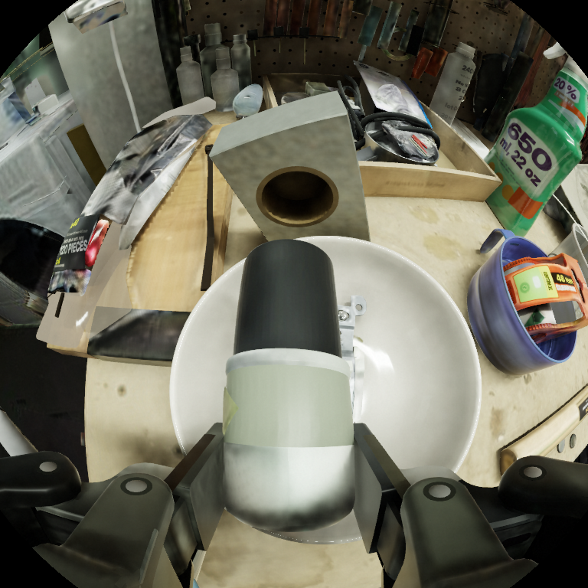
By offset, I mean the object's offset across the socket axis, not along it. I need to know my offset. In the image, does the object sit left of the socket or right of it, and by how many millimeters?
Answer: Left of it, 4 mm
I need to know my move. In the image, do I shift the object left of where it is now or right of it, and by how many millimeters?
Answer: Right of it, 4 mm
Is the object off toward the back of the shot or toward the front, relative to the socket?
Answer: Toward the front
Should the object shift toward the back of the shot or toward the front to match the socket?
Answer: Toward the back
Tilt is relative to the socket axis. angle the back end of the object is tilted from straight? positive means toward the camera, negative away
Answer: +5°
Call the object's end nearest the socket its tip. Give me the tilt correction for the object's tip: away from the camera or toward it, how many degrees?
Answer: Toward the camera, 5°
